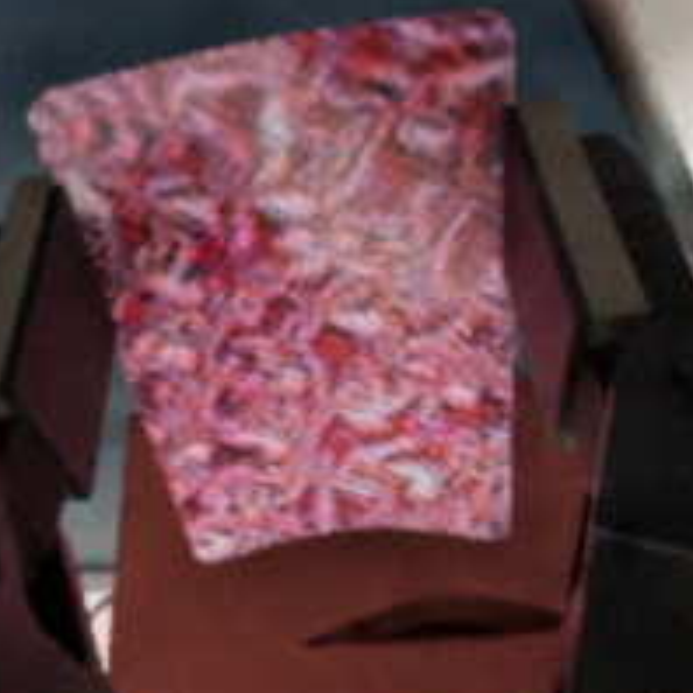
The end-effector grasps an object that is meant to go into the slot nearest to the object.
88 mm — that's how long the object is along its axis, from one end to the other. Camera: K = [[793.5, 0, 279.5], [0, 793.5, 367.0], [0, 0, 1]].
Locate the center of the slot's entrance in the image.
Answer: (445, 616)

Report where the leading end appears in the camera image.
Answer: (351, 540)

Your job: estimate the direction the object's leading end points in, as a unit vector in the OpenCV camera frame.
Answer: [0.17, 0.77, 0.61]

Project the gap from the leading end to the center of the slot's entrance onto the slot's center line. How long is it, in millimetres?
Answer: Can't tell exactly from nearly end-on: about 16 to 35 mm. A side view would help.

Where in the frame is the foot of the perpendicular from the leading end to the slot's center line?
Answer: (451, 577)

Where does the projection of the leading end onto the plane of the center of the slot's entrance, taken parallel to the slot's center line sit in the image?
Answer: (358, 583)

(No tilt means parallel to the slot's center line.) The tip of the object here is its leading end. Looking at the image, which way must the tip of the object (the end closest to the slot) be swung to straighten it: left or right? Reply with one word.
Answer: left

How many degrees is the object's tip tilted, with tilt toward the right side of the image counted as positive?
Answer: 3°

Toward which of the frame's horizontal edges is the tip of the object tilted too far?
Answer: Toward the bottom edge

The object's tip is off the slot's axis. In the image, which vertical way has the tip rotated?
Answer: Down

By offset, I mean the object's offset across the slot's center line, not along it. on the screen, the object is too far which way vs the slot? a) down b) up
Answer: b
